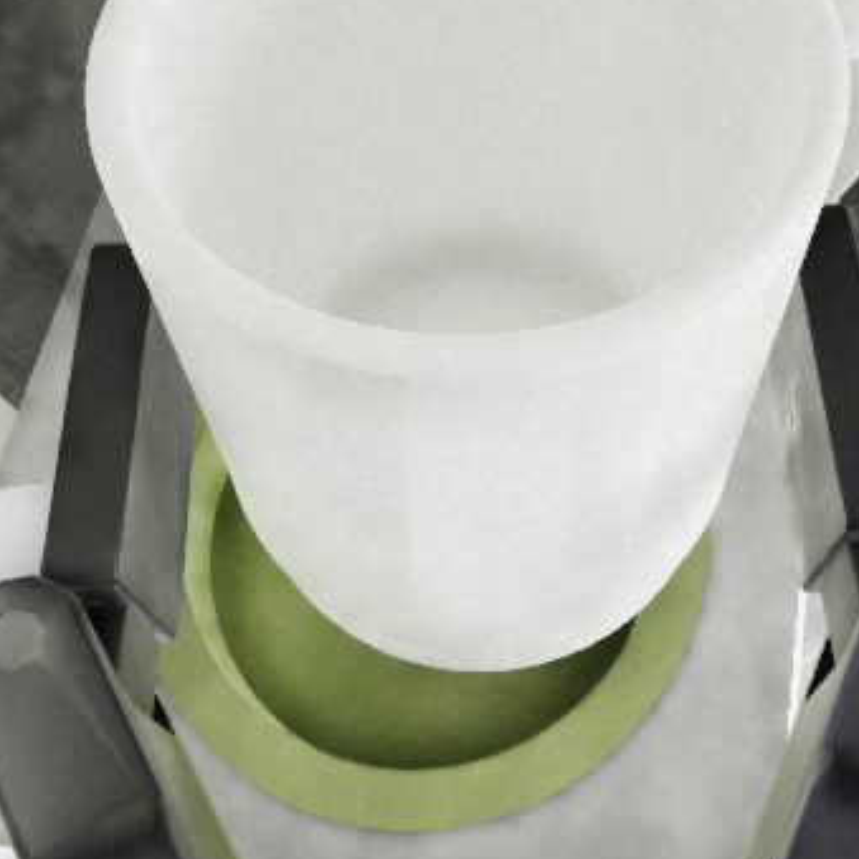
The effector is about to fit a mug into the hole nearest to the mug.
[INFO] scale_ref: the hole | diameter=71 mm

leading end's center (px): [481, 445]
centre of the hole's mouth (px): [419, 509]
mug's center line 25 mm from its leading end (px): [479, 363]
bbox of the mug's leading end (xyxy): [257, 261, 705, 673]
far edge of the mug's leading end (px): [441, 263]
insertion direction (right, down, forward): [0.02, 0.45, 0.89]
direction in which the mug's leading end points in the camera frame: [0.00, 0.58, 0.82]
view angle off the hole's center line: 14°

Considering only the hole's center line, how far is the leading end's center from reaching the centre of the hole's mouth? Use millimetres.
Unclear from nearly end-on: about 0 to 10 mm. A side view would settle it.
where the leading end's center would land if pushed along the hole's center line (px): [482, 455]

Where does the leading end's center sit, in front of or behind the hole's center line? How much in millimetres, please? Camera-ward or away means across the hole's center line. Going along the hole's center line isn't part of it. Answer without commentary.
6 mm behind

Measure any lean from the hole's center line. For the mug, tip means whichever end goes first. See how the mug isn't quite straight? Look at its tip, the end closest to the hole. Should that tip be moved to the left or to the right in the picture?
Right

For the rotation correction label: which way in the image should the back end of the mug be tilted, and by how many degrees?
Left, 3°

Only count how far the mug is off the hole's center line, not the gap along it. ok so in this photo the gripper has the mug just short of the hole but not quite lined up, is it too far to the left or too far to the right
too far to the right

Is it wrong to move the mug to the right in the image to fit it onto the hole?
Yes

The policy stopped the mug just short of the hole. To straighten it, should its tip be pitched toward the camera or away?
Its tip should be pitched away from the camera.
